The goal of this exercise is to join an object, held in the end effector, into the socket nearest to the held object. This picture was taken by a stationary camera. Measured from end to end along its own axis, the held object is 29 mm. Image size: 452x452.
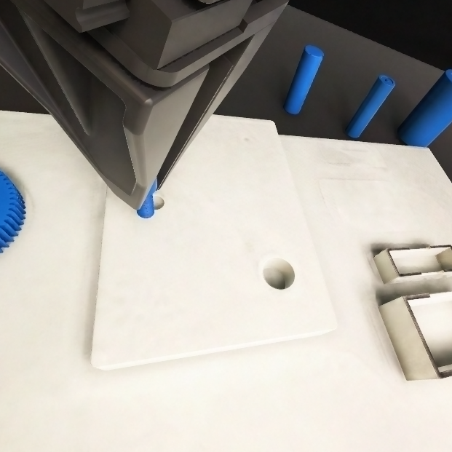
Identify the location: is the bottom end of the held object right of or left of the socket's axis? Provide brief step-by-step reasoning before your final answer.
Lower end at [145, 212], socket at [154, 202]
Gap along the axis ≈ 0.3 mm
Pushed straight in, it lands at [145, 212]
Its miss has a component of 10.5 px left
Scale that way ≈ 2.1 px/mm
Offset = 10.5 / 2.1 = 5.0 mm
Answer: left
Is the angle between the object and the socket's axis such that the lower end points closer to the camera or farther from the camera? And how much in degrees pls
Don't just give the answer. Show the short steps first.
If it were straight, the object would be seen about 35° from end-on
It's seen about 34° from end-on
Its top leans 35 - 34 = 1° closer to the camera, so its lower end points farther from the camera
Answer: 1 degree farther
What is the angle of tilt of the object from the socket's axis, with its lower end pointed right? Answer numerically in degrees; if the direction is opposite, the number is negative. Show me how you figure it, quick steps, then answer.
Lower end at [145, 212]
10 mm back along its center line: [143, 200]
If it were straight, that would be at [143, 199]
The difference has a component of 0.3 px right
At about 2.3 px/mm, that's 0.3 / 2.3 = 0.1 mm
Its top leans asin(0.1 / 10) = 1° that way, so its lower end points left
Answer: -1
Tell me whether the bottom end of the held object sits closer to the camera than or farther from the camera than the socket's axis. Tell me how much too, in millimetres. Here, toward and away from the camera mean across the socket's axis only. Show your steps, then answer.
Lower end at [145, 212], socket at [154, 202]
Gap along the axis ≈ 0.3 mm
Pushed straight in, it lands at [145, 212]
Its miss has a component of 9.1 px closer to the camera
Scale that way ≈ 1.61 px/mm
Offset = 9.1 / 1.61 = 5.7 mm
Answer: 5.7 mm closer
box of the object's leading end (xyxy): [136, 205, 154, 218]
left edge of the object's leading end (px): [136, 212]
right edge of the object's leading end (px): [154, 211]
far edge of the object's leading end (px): [144, 205]
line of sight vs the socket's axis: 37 degrees
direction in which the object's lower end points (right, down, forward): [-0.26, 0.47, 0.84]
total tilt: 1 degree
